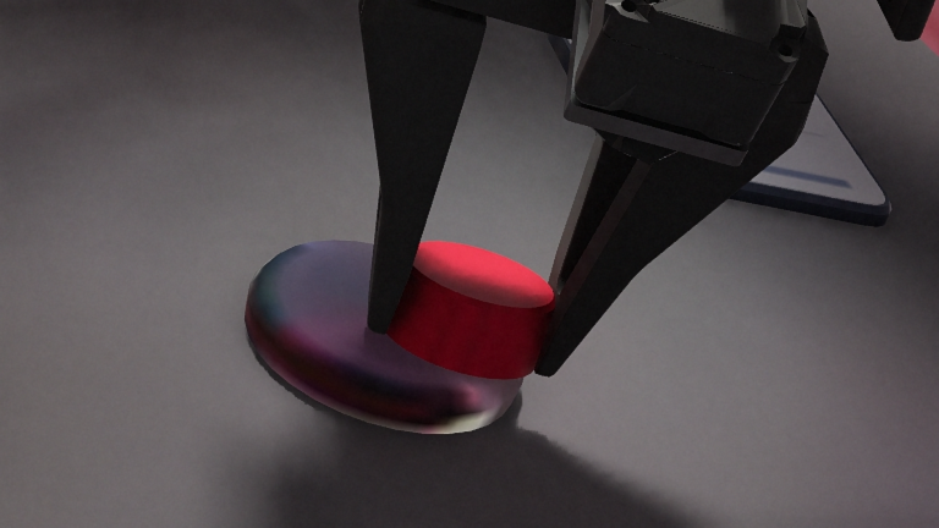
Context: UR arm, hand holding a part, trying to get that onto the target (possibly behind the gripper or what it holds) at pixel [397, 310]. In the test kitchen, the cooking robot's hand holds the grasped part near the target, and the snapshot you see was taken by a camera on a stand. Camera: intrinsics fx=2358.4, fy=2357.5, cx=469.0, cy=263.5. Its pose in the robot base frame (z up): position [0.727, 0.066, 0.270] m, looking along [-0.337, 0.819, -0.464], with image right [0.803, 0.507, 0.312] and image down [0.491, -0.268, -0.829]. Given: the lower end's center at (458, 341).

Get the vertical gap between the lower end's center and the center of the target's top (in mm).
4.1 mm
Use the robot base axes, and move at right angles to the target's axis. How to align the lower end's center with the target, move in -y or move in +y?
+y
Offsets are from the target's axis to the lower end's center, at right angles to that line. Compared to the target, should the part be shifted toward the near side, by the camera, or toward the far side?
Toward the far side, 10.3 mm.
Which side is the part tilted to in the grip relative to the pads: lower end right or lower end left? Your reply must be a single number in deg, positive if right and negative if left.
0
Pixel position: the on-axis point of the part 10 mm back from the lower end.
(474, 293)
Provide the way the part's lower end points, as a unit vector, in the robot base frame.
[0.10, -0.12, -0.99]
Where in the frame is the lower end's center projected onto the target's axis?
(403, 292)
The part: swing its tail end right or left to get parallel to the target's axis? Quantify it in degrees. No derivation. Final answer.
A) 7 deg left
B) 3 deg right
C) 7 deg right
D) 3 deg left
B
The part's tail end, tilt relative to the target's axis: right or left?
Left
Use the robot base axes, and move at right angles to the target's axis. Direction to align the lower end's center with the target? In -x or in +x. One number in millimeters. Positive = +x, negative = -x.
-15.8
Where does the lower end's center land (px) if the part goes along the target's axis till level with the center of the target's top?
(451, 359)
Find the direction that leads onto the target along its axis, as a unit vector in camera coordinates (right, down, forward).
[-0.31, 0.83, 0.46]
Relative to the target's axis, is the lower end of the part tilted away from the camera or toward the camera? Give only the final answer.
Toward
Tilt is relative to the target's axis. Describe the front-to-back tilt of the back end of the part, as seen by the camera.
Leaning away from the camera
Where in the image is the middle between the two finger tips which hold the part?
(459, 339)
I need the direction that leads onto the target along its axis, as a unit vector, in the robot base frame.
[0.00, 0.00, -1.00]
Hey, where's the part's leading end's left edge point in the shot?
(381, 316)
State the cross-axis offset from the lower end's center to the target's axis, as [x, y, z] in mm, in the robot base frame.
[-15.8, 4.5, 0.0]
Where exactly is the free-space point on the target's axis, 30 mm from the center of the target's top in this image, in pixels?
(445, 176)
